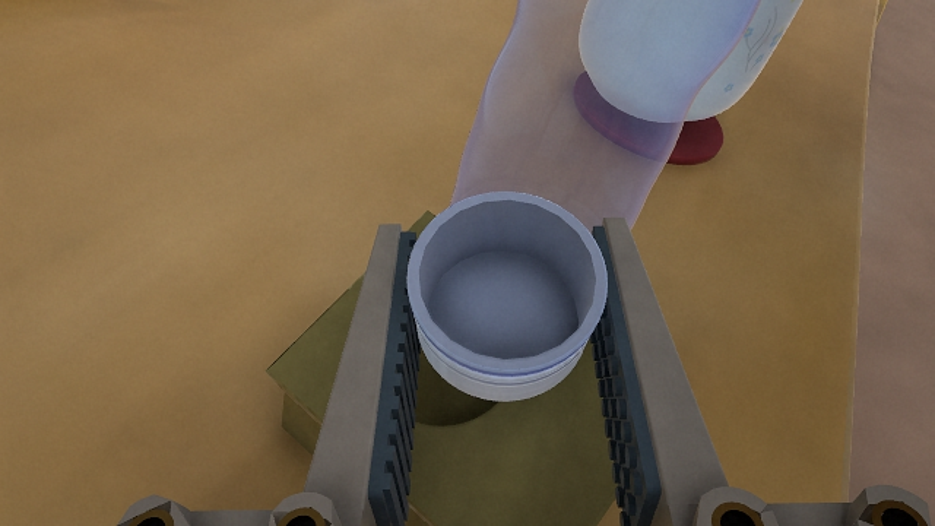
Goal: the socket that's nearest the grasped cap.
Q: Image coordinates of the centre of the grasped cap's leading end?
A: (501, 321)
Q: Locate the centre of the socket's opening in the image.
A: (442, 348)
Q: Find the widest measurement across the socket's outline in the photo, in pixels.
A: 154 px
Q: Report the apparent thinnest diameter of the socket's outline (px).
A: 146 px
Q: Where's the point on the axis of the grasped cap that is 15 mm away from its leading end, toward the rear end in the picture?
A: (505, 289)
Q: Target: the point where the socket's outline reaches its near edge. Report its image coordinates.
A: (438, 426)
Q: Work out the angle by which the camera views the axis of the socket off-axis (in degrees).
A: 19°
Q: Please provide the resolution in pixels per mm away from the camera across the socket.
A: 4.0
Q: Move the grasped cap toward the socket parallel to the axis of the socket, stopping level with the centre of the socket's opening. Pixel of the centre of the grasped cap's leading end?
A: (494, 367)
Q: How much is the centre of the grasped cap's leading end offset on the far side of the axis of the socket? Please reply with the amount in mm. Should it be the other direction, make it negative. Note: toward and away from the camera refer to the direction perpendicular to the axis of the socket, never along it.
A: -4.2
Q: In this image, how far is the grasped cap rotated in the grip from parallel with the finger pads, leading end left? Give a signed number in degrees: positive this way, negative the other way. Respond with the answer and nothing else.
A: 2
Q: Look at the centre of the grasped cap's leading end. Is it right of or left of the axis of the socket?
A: right
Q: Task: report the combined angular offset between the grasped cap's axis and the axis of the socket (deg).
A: 1°
